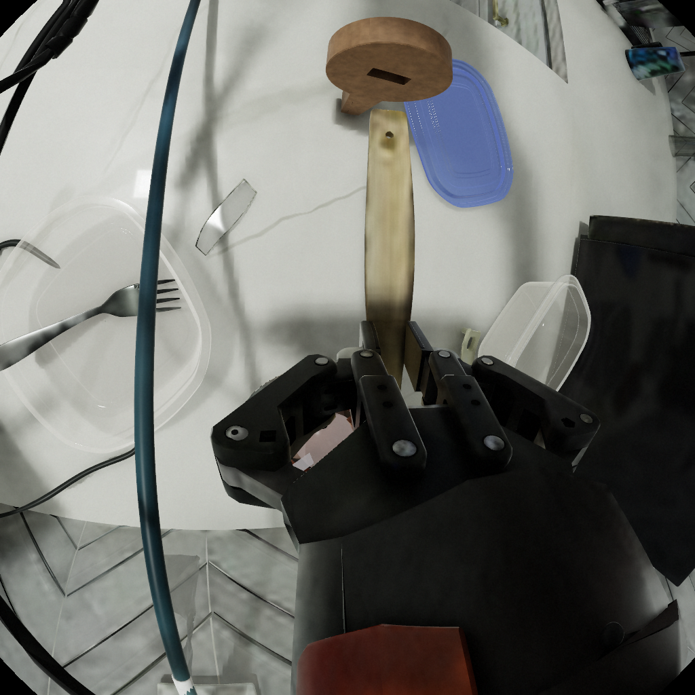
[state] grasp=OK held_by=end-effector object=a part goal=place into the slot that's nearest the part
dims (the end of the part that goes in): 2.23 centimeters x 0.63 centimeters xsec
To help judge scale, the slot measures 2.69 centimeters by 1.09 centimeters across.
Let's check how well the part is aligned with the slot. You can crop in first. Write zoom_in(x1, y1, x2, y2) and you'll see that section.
zoom_in(290, 20, 530, 260)
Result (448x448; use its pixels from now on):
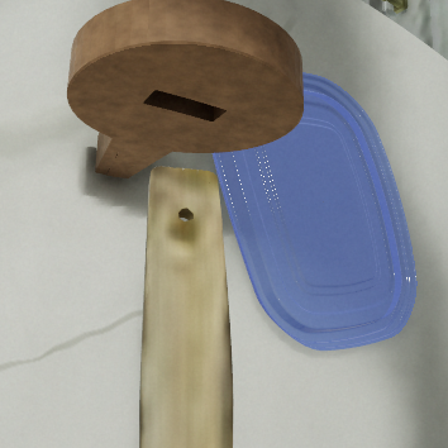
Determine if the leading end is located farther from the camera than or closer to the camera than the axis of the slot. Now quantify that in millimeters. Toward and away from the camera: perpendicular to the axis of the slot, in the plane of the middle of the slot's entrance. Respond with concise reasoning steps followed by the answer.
Leading end at [183, 172], slot at [185, 106]
Gap along the axis ≈ 30.2 mm
Pushed straight in, it lands at [186, 99]
Its miss has a component of 7.0 px closer to the camera
Scale that way ≈ 1.38 px/mm
Offset = 7.0 / 1.38 = 5.1 mm
=> 5.1 mm closer
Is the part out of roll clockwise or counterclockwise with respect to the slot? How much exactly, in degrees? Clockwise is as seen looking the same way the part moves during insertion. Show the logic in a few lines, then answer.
Across its leading end, its midline runs from [152, 168] to [214, 176]
Matched to the slot, that would run from [155, 164] to [210, 180]
So it's rolled about 17° counterclockwise
=> 17 degrees counterclockwise
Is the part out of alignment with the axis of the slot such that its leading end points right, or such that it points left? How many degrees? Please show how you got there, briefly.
Leading end at [183, 172]
50 mm back along its center line: [180, 303]
If it were straight, that would be at [176, 312]
The difference has a component of 3.6 px right
At about 3.28 px/mm, that's 3.6 / 3.28 = 1.1 mm
Its back end leans asin(1.1 / 50) = 1° that way, so its leading end points left
=> 1 degree left
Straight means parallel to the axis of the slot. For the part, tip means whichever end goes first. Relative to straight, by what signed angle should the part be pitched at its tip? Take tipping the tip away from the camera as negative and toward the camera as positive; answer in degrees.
+11°
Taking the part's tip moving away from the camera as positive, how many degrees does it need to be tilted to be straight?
-11°
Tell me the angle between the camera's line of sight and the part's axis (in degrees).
54
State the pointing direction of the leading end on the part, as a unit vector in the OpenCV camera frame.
[0.06, -0.99, -0.11]
